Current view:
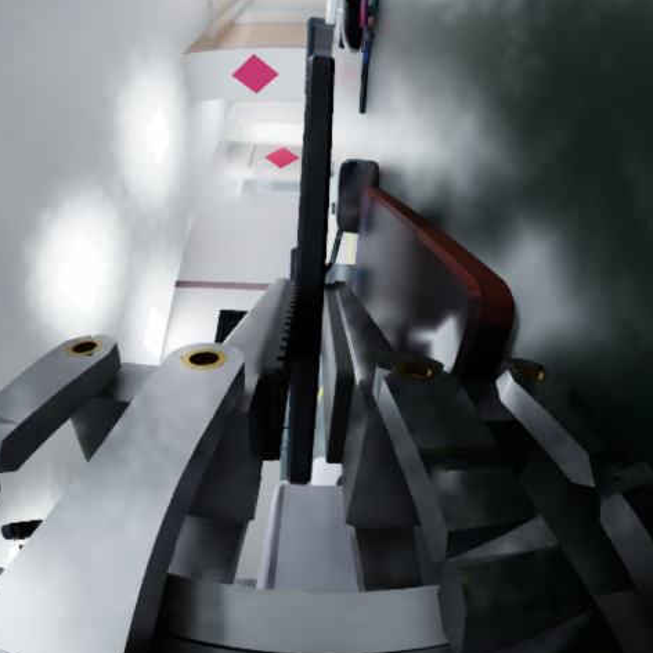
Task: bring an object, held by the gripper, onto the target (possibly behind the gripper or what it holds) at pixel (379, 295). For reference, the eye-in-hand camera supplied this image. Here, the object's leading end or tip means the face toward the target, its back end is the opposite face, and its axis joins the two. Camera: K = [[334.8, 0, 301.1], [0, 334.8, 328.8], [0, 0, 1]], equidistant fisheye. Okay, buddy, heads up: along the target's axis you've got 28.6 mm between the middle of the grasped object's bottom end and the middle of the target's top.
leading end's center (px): [319, 293]
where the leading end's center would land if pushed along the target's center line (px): [381, 297]
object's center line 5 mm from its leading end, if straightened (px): [308, 292]
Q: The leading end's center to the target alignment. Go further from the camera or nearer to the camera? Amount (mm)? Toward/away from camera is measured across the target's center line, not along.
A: Unclear from this view: probably between 0 mm and 12 mm further. I'd look again from closer, or from another side.
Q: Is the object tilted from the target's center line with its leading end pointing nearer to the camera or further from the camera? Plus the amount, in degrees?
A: nearer, 1°
